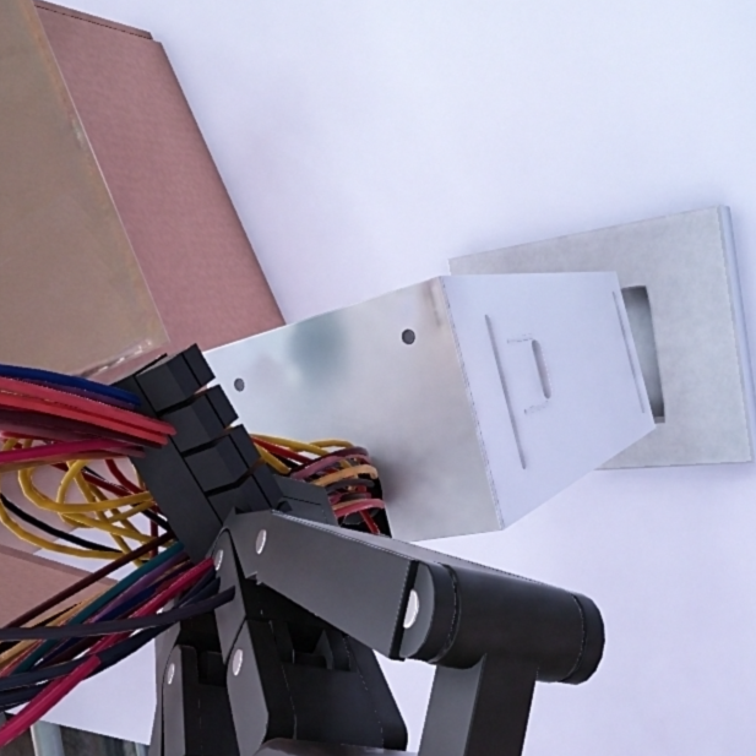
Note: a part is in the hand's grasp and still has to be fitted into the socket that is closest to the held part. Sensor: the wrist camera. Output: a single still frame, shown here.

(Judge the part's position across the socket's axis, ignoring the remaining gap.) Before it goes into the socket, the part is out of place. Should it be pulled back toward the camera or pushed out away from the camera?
Pushed out

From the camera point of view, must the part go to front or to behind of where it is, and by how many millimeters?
To behind, 13.3 mm

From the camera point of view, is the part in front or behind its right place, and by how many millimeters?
In front, 13.3 mm

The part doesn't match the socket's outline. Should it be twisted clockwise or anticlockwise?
clockwise

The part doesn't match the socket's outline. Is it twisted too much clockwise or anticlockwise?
anticlockwise

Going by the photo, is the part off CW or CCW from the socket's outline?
It's off 6° CCW.
